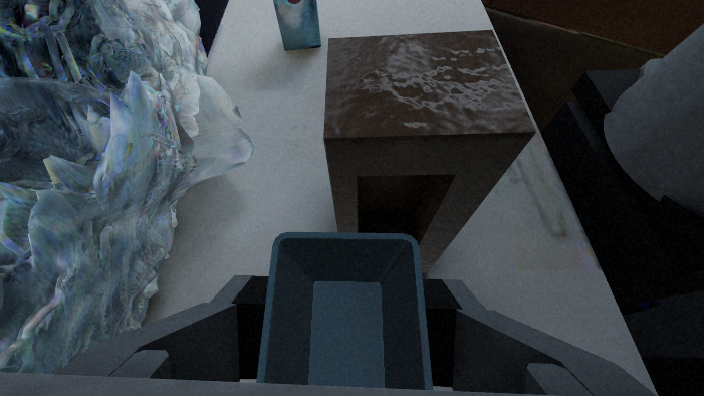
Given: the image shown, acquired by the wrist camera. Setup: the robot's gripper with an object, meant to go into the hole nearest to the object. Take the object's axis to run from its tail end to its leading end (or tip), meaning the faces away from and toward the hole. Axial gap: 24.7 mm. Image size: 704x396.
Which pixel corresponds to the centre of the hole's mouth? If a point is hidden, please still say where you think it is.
(394, 220)

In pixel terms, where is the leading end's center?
(346, 263)

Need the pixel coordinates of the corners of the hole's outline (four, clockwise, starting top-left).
(356, 176), (456, 174), (418, 247), (357, 247)

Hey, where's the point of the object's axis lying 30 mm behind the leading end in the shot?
(345, 376)

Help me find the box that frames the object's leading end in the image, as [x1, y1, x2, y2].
[275, 231, 416, 279]

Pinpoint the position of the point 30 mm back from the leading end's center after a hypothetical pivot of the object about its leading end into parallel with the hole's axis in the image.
(346, 378)

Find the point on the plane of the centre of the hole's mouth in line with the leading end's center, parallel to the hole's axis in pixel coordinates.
(346, 194)

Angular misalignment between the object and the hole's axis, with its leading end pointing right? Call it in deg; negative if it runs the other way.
+1

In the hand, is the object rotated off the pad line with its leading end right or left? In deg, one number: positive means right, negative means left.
0

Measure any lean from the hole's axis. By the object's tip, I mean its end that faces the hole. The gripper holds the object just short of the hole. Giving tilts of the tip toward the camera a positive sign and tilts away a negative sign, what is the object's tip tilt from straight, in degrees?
+6°

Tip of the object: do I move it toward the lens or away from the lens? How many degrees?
Away from the lens, 6°

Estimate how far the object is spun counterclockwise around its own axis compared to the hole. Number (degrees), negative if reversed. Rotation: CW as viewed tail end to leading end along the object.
-1

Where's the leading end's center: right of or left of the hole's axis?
left

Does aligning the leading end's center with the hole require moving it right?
yes

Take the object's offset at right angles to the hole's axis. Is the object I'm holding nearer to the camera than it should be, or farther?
It's nearer than it should be.

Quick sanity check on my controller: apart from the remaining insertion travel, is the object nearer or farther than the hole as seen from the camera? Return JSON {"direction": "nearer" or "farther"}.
{"direction": "nearer"}
